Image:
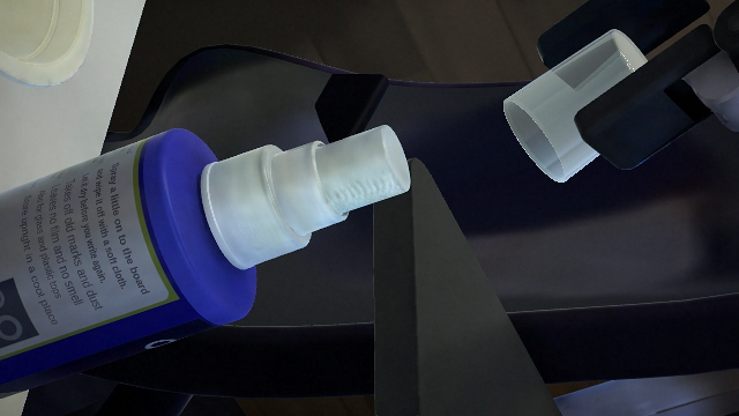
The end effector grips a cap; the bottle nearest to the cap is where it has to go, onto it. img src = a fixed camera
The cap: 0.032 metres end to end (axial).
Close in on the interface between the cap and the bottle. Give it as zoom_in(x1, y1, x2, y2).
zoom_in(270, 0, 680, 410)
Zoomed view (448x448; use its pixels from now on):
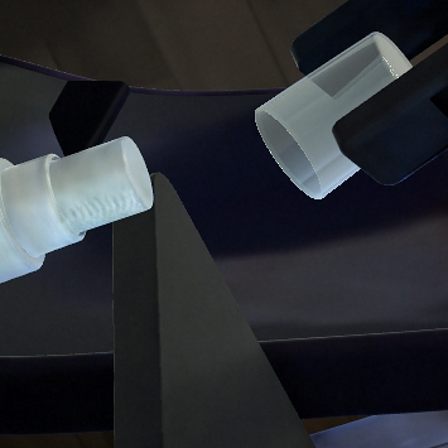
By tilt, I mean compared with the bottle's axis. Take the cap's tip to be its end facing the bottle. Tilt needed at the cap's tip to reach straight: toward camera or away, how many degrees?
Toward, 6°
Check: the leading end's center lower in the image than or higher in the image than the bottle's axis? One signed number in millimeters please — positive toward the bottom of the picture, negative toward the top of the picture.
7
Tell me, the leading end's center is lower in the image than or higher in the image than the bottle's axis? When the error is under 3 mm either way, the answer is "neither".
Lower
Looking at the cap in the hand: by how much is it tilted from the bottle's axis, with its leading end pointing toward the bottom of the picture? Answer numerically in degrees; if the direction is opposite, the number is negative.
16
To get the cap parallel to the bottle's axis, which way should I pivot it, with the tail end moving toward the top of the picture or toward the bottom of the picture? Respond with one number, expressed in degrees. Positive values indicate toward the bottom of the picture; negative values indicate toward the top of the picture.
16
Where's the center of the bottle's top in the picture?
(139, 171)
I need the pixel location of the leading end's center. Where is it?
(288, 154)
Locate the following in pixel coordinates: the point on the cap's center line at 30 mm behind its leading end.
(399, 75)
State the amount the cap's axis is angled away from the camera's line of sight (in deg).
75 deg
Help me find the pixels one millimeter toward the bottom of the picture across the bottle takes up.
4.5
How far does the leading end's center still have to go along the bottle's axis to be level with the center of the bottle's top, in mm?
33 mm
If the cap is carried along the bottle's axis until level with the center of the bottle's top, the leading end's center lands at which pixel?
(152, 201)
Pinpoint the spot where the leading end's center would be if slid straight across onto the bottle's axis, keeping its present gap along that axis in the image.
(275, 123)
